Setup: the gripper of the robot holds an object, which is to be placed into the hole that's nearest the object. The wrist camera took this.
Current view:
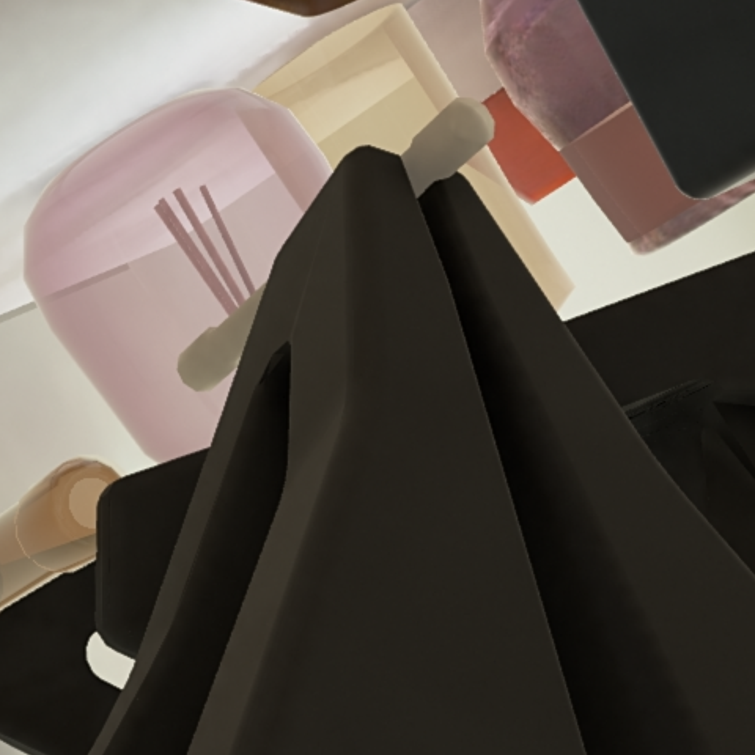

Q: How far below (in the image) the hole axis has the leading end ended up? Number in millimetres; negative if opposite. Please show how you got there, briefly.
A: Leading end at x=198, y=369, hole at x=92, y=503
Gap along the axis ≈ 24.6 mm
Pushed straight in, it lands at x=105, y=453
Its miss has a component of 51.5 px up in the image
Scale that way ≈ 10.48 px/mm
Offset = 51.5 / 10.48 = 4.9 mm
Final answer: -4.9
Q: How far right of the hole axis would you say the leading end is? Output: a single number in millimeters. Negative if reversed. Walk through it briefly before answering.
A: Leading end at x=198, y=369, hole at x=92, y=503
Gap along the axis ≈ 24.6 mm
Pushed straight in, it lands at x=105, y=453
Its miss has a component of 11.7 px right
Scale that way ≈ 10.27 px/mm
Offset = 11.7 / 10.27 = 1.1 mm
Final answer: 1.1
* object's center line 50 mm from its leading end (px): x=469, y=122
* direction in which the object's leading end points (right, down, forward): [-0.38, 0.46, 0.80]
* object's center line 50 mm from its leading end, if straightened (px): x=467, y=125
